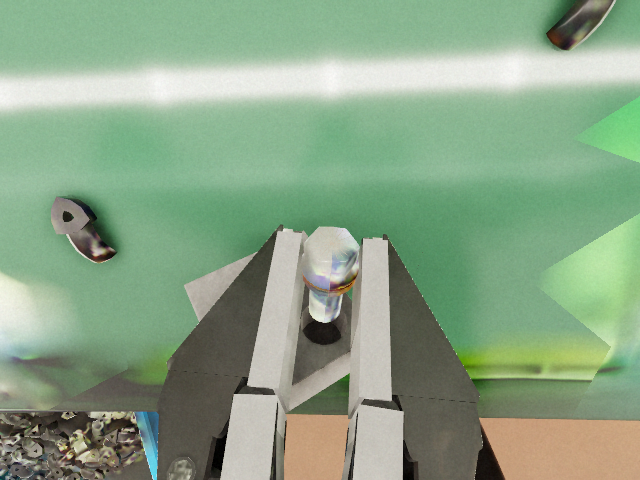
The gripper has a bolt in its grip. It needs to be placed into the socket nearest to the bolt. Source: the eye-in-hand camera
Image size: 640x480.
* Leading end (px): (324, 310)
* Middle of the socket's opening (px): (323, 321)
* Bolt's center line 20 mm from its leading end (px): (328, 270)
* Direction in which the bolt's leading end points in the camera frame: [-0.05, 0.67, 0.74]
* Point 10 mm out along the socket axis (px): (325, 310)
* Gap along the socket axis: 11 mm
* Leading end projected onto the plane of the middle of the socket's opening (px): (322, 322)
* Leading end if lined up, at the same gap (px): (325, 309)
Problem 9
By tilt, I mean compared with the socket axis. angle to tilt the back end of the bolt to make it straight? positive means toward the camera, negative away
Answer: +9°
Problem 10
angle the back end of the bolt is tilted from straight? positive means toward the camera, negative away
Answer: -9°
